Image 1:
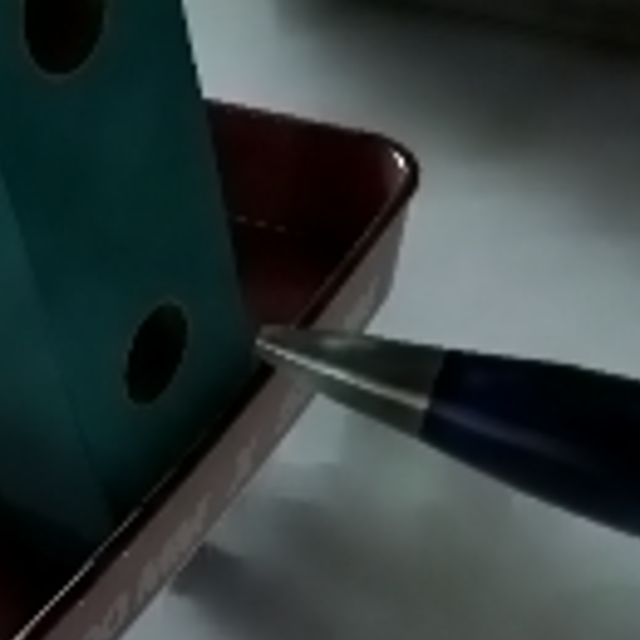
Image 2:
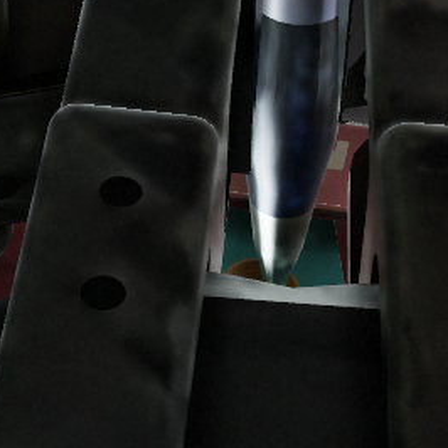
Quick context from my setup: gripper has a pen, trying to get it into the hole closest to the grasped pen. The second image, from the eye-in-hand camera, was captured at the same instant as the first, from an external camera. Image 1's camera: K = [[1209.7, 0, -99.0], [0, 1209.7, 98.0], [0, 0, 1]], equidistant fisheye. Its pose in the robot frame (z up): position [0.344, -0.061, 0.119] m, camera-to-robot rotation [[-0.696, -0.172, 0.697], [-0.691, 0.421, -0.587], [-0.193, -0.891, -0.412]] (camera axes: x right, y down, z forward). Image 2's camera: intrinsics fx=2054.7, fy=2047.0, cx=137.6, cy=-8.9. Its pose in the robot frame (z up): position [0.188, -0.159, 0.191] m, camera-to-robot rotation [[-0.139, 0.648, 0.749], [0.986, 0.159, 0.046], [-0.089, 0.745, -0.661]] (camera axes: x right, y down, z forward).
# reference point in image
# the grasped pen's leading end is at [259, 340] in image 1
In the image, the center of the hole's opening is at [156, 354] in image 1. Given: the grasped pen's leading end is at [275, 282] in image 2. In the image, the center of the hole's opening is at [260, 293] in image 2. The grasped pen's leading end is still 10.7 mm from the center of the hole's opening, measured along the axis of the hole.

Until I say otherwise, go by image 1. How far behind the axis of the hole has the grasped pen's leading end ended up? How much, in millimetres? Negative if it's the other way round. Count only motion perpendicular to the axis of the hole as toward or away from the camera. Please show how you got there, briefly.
Image 1: leading end at [259, 340], hole at [156, 354]
Image 2: leading end at [275, 282], hole at [260, 293]
Let g be the gap along the axis, d the offset away from image 1's camera, and s the offset downward in image 1
s ≈ -3.9 mm
In image 1 it looks 7.5 mm out along the axis: 0.87 g + 0.49 d + 0.01 s = 7.5
In image 2 it looks 1.2 mm across the axis (right is positive): -0.86 d + 0.51 s = 1.2
Solving: g = 10.8 mm, d = -3.7 mm
=> -3.7
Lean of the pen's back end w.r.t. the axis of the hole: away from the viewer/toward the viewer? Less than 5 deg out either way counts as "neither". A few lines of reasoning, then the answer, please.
If it were straight, the pen would be seen about 65° from end-on
It's seen about 76° from end-on
Its back end leans 76 - 65 = 11° away from the viewer, so its leading end points toward the viewer
=> Away
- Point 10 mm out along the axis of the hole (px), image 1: [254, 388]
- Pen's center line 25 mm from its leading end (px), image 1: [555, 432]
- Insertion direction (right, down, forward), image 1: [-0.70, -0.17, 0.70]
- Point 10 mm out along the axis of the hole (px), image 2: [276, 247]
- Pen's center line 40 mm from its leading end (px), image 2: [296, 26]
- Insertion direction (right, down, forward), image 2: [-0.14, 0.65, 0.75]
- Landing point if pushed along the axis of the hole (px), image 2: [258, 330]
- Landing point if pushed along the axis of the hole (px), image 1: [152, 304]
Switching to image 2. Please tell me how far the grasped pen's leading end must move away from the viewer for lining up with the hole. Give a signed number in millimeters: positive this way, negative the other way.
+5.2
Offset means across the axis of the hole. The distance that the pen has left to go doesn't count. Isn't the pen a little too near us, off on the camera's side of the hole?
Yes
